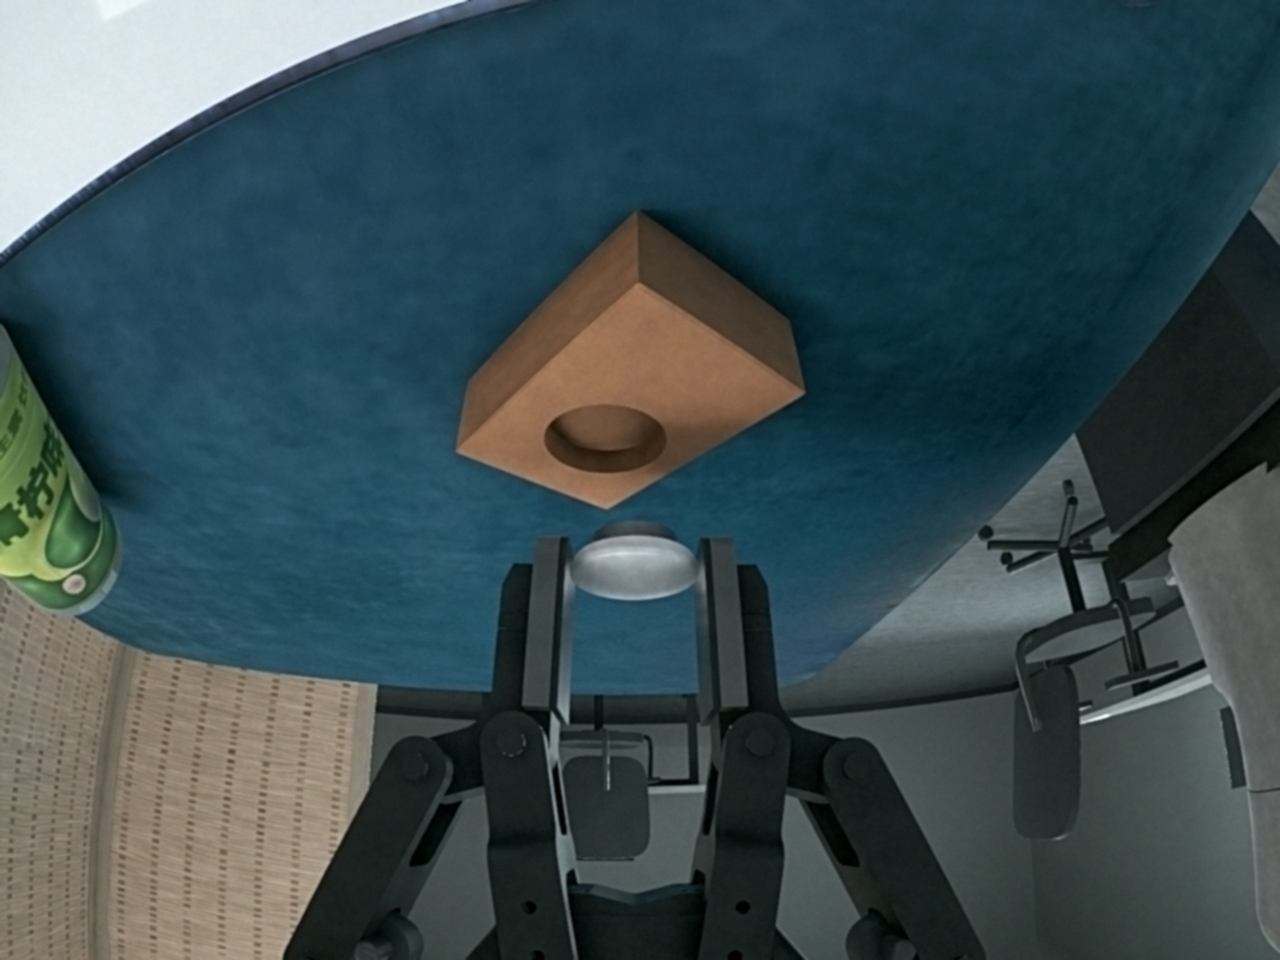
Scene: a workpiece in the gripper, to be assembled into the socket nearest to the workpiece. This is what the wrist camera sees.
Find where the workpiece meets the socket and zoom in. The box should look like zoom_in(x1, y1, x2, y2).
zoom_in(470, 360, 750, 640)
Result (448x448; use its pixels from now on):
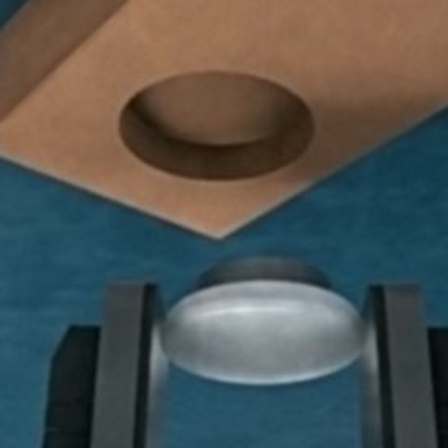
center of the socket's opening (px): (216, 130)
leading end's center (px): (262, 288)
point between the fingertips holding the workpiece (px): (263, 353)
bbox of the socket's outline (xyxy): [118, 71, 315, 181]
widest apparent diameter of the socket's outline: 197 px
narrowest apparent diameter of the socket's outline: 110 px
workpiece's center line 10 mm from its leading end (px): (263, 355)
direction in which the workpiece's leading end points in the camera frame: [-0.01, -0.86, 0.51]
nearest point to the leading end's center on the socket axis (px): (213, 282)
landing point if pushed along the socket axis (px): (261, 137)
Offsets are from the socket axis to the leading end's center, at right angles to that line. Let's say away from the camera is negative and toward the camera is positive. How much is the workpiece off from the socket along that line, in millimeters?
-1.9 mm
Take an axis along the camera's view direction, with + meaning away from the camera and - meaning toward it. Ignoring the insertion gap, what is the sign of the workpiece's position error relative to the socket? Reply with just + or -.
+
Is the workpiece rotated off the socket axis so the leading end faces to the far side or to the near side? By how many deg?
far side, 1°
